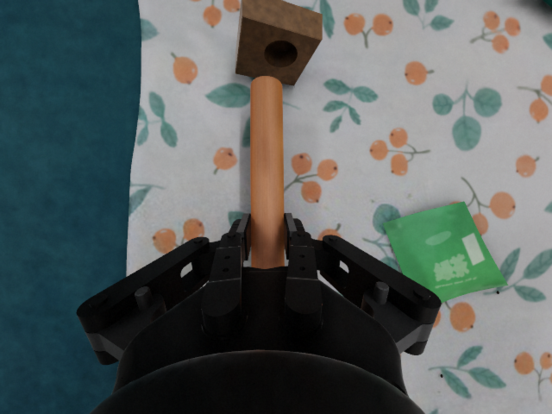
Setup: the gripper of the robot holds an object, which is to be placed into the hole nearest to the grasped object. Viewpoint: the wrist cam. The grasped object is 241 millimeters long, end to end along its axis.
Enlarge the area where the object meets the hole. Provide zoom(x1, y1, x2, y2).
zoom(140, 0, 360, 220)
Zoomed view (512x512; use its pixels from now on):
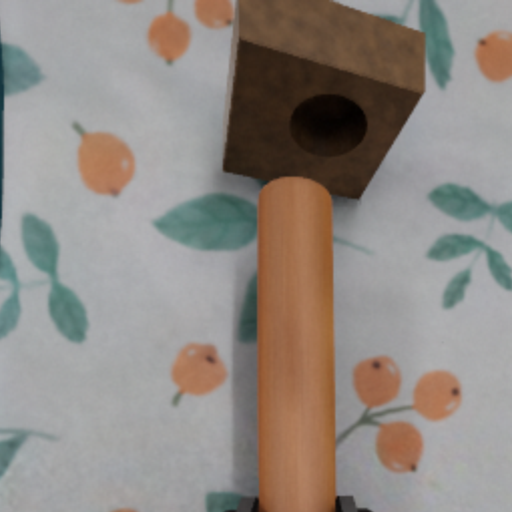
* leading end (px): (295, 200)
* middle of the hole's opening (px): (328, 127)
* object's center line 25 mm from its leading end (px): (295, 269)
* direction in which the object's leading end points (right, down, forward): [-0.01, -1.00, 0.01]
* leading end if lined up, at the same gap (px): (328, 196)
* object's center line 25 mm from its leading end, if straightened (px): (294, 269)
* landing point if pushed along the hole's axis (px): (295, 132)
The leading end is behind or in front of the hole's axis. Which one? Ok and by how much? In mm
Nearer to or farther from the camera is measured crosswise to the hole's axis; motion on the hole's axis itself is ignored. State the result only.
2.2 mm behind
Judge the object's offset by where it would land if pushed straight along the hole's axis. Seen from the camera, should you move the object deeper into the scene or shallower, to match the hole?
Shallower
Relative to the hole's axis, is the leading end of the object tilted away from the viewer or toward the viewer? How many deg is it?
0°
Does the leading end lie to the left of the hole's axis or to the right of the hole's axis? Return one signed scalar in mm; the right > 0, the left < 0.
-11.7
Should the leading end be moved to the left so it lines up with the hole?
no
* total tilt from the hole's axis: 1°
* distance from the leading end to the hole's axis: 11.9 mm
